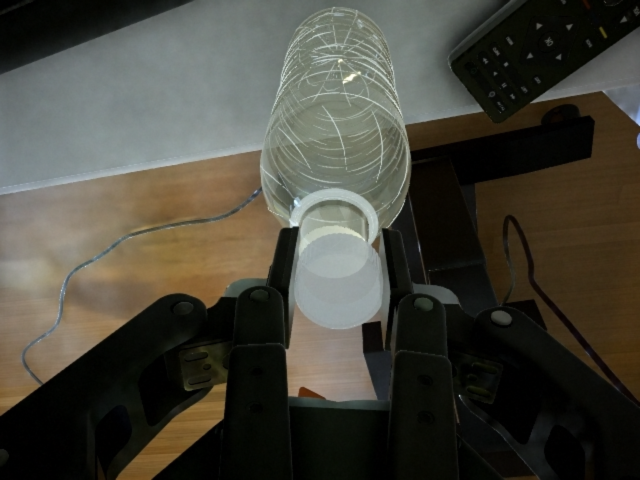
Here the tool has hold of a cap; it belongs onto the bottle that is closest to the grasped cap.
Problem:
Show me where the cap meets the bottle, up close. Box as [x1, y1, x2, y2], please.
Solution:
[290, 180, 430, 320]
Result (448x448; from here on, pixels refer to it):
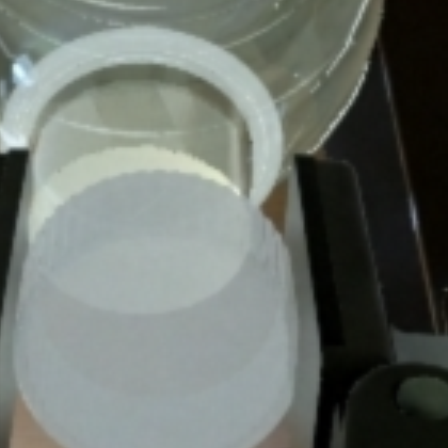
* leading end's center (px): (157, 294)
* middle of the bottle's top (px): (138, 234)
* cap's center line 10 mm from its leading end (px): (157, 343)
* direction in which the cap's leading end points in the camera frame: [0.04, -0.42, 0.91]
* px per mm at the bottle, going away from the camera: 7.1
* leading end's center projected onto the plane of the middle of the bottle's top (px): (157, 264)
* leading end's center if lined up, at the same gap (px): (137, 264)
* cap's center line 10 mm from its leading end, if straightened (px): (156, 364)
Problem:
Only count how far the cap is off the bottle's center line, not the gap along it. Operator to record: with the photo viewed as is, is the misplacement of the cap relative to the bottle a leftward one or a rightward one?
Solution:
Rightward
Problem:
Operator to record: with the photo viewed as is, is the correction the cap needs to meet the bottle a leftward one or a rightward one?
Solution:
Leftward
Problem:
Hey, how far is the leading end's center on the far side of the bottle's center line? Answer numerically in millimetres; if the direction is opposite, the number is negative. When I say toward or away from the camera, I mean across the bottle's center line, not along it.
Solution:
4.2
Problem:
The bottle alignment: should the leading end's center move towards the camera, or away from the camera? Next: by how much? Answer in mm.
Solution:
4.2 mm towards
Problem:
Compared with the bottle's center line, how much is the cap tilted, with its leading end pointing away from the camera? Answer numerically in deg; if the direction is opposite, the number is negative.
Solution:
15
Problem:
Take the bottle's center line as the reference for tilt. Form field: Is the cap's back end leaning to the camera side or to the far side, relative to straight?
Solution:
The back end leans 15° to the camera side.
